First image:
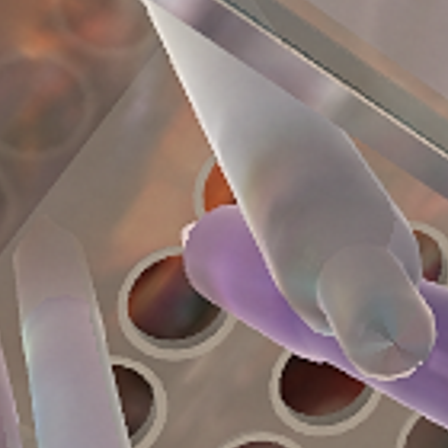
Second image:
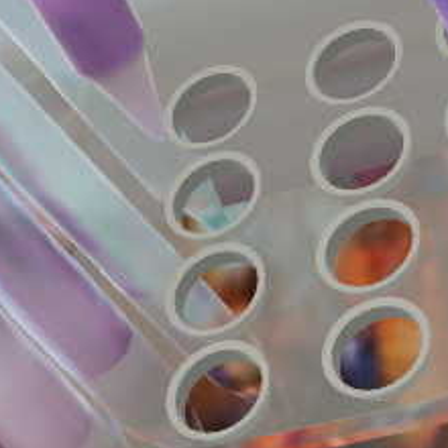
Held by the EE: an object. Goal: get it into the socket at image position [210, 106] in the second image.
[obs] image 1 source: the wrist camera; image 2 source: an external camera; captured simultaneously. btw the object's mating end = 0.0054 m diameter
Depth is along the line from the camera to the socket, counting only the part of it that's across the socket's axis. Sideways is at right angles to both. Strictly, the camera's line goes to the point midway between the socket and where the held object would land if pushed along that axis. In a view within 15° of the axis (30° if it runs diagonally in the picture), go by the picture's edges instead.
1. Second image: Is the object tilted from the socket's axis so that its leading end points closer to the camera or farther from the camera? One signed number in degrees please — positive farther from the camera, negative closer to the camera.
-13
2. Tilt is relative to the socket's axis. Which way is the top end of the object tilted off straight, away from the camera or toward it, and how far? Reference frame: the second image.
Away from the camera, 13 degrees
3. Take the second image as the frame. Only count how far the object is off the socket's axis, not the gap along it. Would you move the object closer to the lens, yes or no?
No
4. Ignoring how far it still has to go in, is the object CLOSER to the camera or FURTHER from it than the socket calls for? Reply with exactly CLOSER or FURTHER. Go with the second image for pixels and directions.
CLOSER
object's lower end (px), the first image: (187, 233)
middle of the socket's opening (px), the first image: (255, 193)
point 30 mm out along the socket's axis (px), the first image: (317, 297)
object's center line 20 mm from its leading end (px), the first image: (245, 260)
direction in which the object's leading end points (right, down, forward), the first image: [-0.47, -0.09, 0.88]
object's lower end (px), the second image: (162, 140)
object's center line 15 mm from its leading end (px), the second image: (110, 53)
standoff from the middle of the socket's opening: 3.7 mm
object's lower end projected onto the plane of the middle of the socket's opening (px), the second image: (174, 156)
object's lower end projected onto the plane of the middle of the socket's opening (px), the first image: (181, 221)
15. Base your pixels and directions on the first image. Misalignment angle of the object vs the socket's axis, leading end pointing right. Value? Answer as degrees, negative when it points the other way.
-12
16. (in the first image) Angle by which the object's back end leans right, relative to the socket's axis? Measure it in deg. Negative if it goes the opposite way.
12
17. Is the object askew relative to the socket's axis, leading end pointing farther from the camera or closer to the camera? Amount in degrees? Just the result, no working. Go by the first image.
farther, 8°
